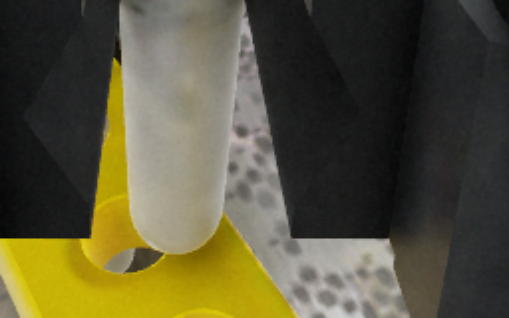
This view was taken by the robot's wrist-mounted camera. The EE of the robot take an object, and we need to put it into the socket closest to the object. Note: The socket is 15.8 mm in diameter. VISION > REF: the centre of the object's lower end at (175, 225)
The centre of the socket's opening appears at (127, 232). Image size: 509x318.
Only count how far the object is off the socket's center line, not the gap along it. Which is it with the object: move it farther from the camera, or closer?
Move it farther from the camera, 3.2 mm.
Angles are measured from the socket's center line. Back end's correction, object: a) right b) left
b
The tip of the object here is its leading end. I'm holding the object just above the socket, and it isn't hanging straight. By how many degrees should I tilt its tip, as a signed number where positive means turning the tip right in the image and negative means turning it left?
5°
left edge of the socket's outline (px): (83, 241)
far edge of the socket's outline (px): (122, 196)
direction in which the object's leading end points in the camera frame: [-0.02, 0.71, 0.71]
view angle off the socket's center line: 34°
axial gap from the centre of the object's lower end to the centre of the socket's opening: 4.2 mm
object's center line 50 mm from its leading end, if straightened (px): (146, 15)
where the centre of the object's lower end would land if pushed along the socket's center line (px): (177, 238)
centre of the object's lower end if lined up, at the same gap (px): (124, 219)
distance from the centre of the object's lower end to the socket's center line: 9.1 mm
